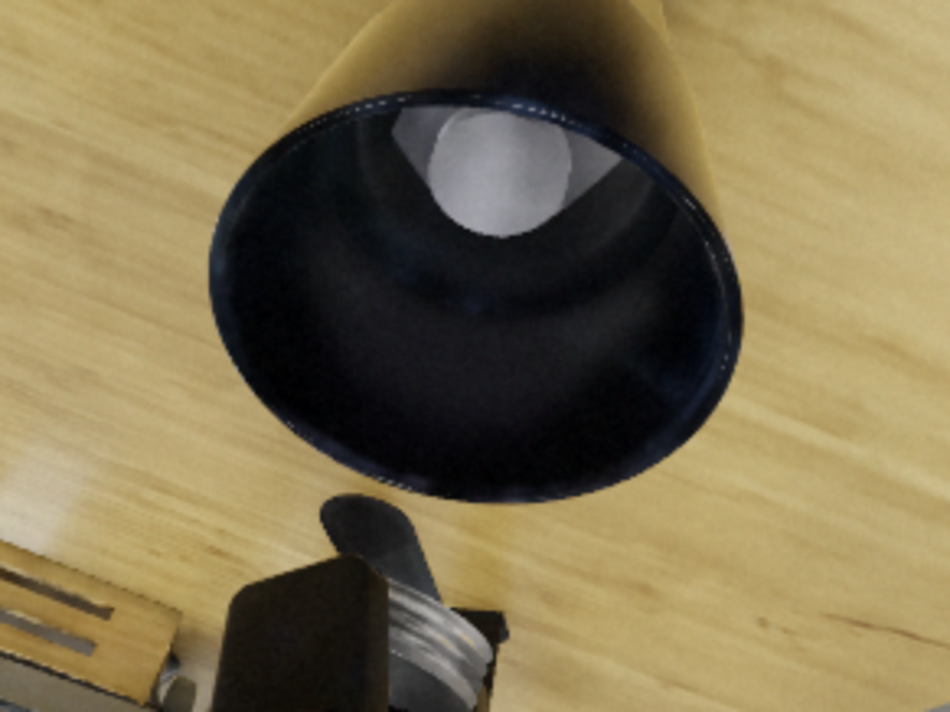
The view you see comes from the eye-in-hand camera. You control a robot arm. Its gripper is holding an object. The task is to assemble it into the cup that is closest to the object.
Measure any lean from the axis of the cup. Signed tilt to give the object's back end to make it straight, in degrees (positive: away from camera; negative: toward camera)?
-9°

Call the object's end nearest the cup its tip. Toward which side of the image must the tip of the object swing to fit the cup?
Left

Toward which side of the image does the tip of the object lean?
Right

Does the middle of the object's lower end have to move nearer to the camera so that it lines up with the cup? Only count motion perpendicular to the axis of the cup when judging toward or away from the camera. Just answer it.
yes

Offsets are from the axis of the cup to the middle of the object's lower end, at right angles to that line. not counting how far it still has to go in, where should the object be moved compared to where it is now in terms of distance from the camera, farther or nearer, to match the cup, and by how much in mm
nearer, 26.9 mm

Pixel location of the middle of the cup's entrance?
(454, 347)

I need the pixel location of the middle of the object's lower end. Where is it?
(393, 616)

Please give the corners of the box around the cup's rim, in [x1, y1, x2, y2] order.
[219, 109, 726, 499]

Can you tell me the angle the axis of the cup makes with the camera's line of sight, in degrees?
44

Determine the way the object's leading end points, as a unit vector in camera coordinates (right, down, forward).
[0.40, -0.77, 0.49]

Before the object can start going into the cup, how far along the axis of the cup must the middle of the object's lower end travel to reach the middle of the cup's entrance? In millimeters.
30.7 mm

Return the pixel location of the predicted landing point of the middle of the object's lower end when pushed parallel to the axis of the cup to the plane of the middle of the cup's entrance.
(431, 458)

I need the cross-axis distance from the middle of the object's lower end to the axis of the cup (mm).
27.0

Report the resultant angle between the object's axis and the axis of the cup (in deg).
13
